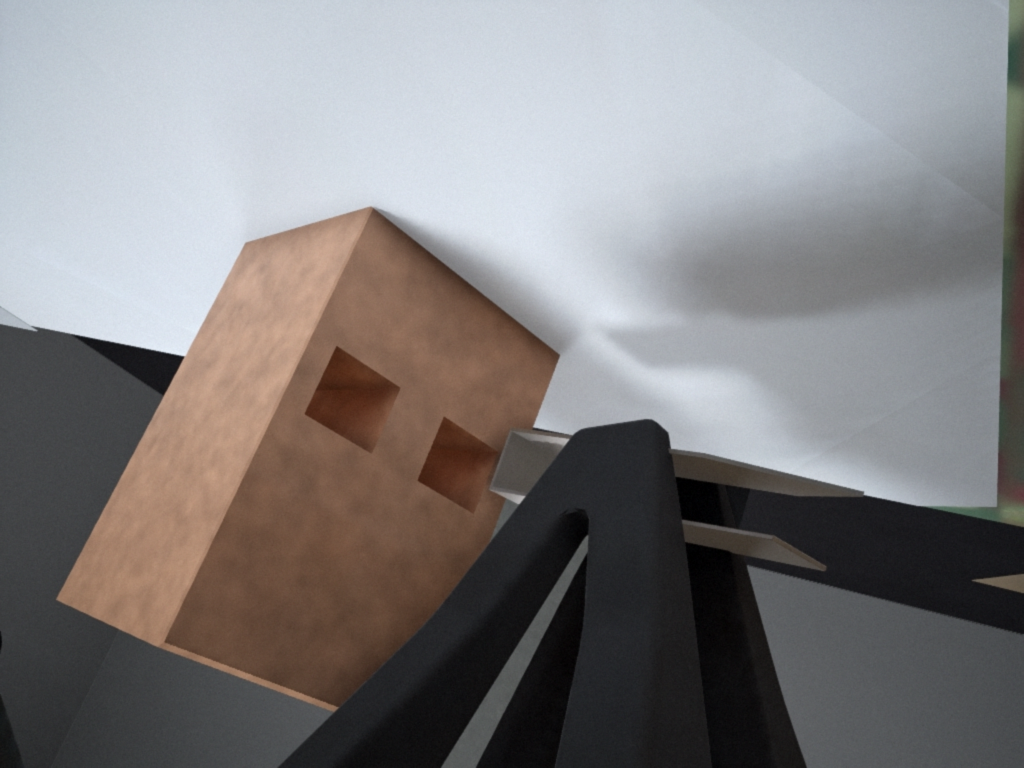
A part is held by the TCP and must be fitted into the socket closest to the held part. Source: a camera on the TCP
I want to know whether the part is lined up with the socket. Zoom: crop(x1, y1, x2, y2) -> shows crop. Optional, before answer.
crop(350, 220, 820, 690)
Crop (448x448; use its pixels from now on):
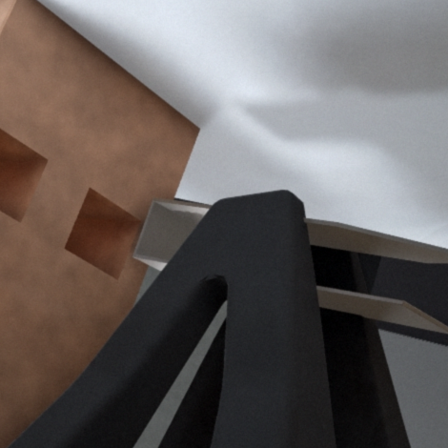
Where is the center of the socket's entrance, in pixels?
(103, 234)
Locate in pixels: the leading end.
(167, 239)
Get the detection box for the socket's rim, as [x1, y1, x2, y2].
[64, 187, 141, 280]
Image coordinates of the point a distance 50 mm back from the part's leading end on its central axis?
(427, 283)
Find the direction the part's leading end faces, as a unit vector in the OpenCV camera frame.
[-0.63, -0.04, 0.77]
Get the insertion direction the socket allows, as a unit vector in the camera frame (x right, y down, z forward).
[-0.67, 0.02, 0.74]
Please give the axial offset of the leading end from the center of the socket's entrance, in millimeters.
10 mm
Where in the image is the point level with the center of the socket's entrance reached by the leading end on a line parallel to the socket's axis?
(127, 237)
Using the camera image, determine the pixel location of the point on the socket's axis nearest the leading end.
(144, 236)
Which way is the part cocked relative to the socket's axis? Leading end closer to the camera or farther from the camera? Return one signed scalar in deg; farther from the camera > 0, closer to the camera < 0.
2
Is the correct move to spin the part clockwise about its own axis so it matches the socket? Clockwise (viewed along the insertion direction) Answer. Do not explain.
yes
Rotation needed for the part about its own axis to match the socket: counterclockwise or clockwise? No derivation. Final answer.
clockwise
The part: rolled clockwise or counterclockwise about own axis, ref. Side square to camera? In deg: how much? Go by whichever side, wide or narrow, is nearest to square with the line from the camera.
clockwise, 14°
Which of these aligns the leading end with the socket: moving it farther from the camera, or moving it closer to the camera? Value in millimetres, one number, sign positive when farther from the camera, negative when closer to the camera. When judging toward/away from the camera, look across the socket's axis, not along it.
-5
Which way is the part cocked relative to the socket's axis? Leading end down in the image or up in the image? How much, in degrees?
up, 4°
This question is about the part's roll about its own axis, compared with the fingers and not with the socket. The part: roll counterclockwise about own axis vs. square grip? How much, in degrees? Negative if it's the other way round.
7
